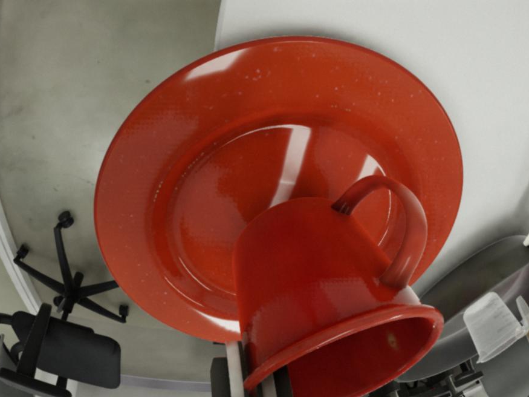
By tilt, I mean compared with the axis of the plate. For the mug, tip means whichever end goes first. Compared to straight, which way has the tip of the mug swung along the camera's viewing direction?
Away from the camera
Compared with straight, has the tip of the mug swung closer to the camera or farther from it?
farther
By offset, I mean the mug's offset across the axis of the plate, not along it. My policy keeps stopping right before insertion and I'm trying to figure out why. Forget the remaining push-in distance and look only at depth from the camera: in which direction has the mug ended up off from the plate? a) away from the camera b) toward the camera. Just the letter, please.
b
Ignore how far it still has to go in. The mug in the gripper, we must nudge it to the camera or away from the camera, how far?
Away from the camera, 12.6 mm.
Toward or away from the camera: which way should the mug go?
Away from the camera
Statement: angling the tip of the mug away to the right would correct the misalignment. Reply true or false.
true
